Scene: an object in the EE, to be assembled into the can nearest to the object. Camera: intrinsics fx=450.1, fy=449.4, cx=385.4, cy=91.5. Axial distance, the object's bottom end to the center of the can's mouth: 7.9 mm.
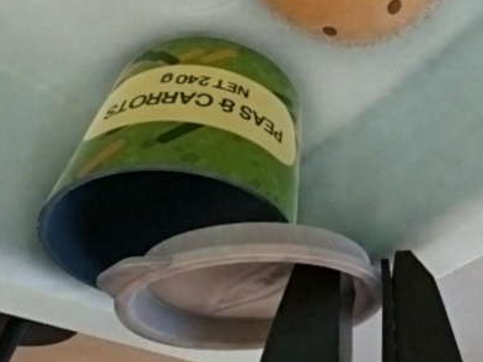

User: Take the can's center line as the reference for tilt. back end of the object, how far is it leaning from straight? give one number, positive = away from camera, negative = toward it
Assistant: +7°
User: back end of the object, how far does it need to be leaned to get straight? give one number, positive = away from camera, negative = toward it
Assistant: -7°
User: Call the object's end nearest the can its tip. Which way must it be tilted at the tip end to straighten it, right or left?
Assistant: right
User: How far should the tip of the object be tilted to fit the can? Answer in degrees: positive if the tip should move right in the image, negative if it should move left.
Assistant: +3°
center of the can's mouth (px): (174, 246)
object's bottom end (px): (261, 274)
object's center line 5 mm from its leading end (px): (259, 293)
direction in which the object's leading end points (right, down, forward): [-0.12, -0.72, 0.68]
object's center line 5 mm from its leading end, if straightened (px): (259, 292)
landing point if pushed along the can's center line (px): (264, 248)
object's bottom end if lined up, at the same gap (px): (166, 274)
